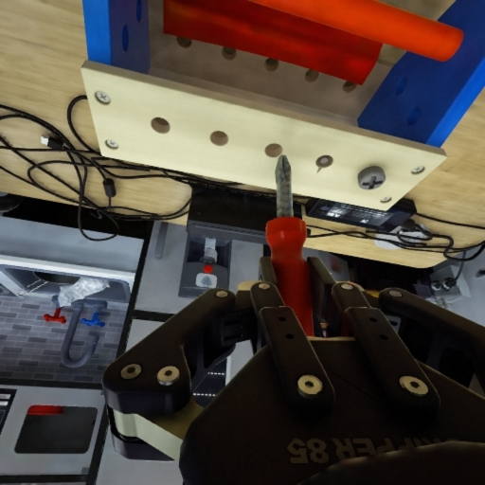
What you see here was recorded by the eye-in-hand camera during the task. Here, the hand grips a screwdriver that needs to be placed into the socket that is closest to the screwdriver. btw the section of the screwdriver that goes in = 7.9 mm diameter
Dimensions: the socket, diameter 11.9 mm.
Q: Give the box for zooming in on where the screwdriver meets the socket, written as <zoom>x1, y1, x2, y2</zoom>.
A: <zoom>250, 100, 350, 200</zoom>
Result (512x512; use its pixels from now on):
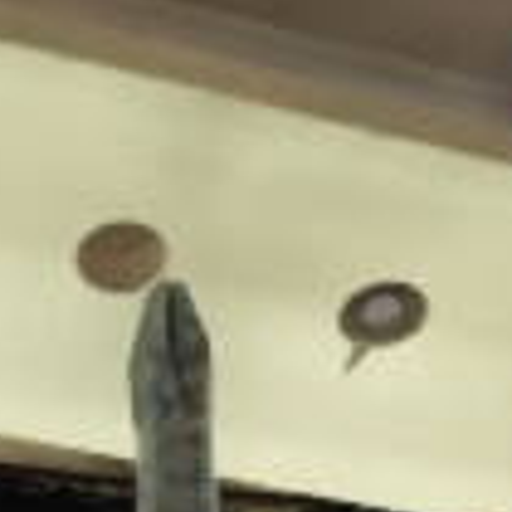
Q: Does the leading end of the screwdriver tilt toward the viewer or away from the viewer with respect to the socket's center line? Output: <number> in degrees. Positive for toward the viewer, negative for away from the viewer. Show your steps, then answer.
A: If it were straight, the screwdriver would be seen about 43° from end-on
It's seen about 53° from end-on
Its tail end leans 53 - 43 = 10° away from the viewer, so its leading end points toward the viewer
Answer: 10
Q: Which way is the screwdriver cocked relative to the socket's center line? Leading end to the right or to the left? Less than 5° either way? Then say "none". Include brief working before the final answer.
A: Leading end at (167, 287)
30 mm back along its center line: (175, 482)
If it were straight, that would be at (175, 460)
The difference has a component of 0.2 px to the right
At about 8.08 px/mm, that's 0.2 / 8.08 = 0.0 mm
Its tail end leans asin(0.0 / 30) = 0° that way
Answer: none
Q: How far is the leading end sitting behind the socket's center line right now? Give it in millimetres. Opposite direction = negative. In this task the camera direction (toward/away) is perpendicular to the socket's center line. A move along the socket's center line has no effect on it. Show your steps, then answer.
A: Leading end at (167, 287), socket at (121, 258)
Gap along the axis ≈ 11.8 mm
Pushed straight in, it lands at (164, 226)
Its miss has a component of 29.4 px toward the viewer
Scale that way ≈ 5.62 px/mm
Offset = 29.4 / 5.62 = 5.2 mm
Answer: -5.2
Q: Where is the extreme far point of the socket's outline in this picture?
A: (123, 291)
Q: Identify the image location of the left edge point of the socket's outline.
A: (78, 262)
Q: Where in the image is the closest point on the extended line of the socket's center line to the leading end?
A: (123, 319)
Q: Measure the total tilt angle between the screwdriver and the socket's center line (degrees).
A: 9°
